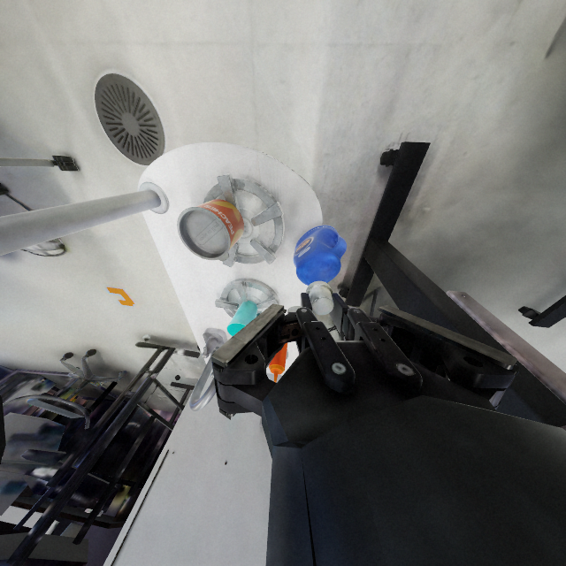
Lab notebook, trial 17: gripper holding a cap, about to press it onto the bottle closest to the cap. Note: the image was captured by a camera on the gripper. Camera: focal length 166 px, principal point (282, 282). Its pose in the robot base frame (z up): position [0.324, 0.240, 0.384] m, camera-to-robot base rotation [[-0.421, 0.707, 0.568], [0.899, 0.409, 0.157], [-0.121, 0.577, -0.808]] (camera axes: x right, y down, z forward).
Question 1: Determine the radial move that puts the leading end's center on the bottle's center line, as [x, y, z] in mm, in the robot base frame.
[-2.4, 2.8, 0.0]

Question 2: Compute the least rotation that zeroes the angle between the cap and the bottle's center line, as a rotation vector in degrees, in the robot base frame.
[1, 9, 0]

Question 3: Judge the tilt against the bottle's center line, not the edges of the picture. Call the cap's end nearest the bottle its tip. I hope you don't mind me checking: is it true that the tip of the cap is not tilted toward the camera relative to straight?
Yes

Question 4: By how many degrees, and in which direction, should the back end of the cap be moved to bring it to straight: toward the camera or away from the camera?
7°, away from the camera

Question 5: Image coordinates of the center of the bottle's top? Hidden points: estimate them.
(320, 277)

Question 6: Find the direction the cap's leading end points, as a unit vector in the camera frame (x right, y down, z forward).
[0.03, -0.46, 0.89]

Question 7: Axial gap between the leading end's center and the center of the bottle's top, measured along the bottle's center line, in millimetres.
25 mm

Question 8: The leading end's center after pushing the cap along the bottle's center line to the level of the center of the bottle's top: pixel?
(317, 278)
